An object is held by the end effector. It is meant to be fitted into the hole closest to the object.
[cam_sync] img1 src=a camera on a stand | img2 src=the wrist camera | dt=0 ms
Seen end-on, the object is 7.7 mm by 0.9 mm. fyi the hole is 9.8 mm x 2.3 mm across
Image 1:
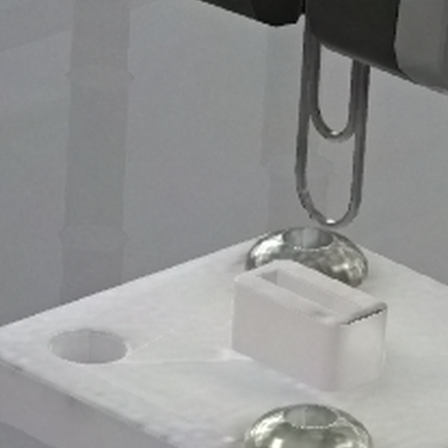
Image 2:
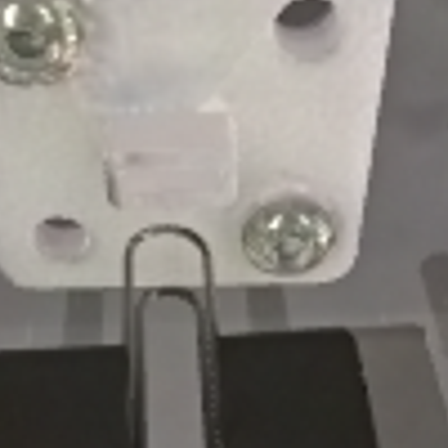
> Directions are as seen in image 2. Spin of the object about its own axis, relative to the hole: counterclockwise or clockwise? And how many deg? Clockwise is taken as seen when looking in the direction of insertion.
Clockwise, 4 degrees
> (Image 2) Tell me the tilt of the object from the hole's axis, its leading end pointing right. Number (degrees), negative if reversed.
-1
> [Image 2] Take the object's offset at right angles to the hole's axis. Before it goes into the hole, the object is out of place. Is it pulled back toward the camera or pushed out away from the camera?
Pushed out
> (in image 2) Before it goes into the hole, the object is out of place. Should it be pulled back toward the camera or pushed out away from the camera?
Pulled back
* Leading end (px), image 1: (325,228)
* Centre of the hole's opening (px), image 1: (310,291)
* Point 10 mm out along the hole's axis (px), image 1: (317,178)
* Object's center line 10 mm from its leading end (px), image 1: (332,114)
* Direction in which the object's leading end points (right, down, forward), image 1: [-0.08, 0.92, 0.38]
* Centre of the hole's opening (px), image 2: (171,181)
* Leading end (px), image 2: (166,225)
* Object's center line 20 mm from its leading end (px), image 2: (173,406)
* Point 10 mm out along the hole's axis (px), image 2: (173,253)
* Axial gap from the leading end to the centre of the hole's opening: 6 mm
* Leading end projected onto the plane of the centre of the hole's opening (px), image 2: (166,187)
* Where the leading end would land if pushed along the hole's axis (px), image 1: (321,291)
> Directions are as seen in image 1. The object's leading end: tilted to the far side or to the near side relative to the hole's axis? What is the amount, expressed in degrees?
Near side, 2 degrees
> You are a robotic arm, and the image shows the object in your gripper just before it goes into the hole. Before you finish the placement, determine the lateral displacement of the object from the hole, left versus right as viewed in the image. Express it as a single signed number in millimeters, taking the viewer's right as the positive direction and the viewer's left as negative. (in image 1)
+1 mm
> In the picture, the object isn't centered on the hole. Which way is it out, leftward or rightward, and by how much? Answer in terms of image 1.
Rightward, 1 mm
